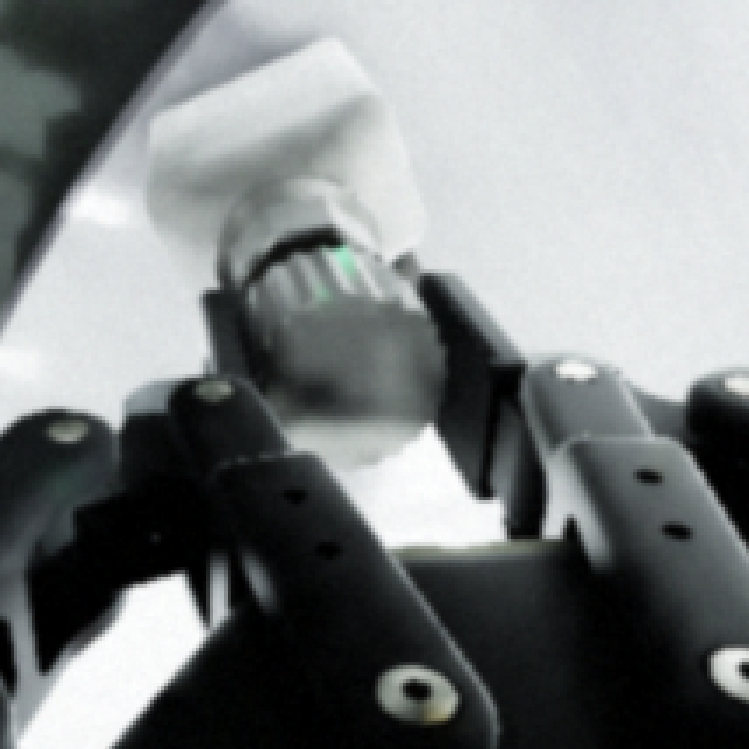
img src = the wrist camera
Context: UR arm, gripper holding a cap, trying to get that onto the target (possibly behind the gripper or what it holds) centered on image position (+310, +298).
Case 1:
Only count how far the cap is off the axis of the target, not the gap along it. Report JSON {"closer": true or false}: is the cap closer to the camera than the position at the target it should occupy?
{"closer": false}
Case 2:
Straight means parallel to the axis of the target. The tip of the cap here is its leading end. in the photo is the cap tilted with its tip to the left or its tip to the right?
left
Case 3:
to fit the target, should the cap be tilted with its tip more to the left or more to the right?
right
